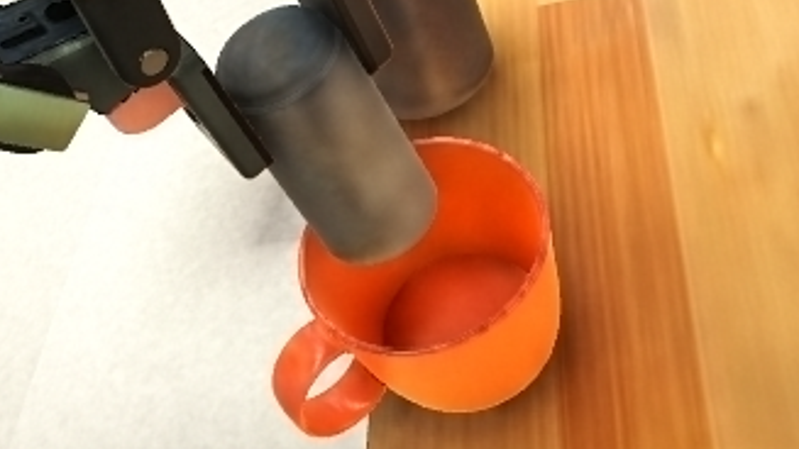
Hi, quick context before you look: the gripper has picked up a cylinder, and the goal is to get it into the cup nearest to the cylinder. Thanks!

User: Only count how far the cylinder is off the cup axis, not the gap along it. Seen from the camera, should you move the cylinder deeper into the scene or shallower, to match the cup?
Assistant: Shallower
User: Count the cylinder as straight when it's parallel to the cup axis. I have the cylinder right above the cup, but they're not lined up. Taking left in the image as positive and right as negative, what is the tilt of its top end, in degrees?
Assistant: 3°
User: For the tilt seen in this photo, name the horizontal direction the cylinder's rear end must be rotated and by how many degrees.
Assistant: Right, 3°
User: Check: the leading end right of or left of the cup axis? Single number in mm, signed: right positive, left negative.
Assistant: -5
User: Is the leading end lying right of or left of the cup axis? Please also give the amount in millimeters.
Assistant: 5 mm left
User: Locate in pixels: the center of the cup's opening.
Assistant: x=417, y=237
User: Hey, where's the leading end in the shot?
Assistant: x=378, y=213
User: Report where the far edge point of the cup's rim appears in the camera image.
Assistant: x=373, y=159
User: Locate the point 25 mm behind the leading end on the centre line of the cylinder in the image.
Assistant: x=332, y=144
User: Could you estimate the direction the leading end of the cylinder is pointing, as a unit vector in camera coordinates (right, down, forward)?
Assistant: [0.46, 0.66, 0.60]
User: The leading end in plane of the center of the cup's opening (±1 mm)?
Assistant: No
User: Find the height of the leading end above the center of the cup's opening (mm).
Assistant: 9
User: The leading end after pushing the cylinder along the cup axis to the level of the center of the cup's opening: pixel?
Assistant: x=391, y=236
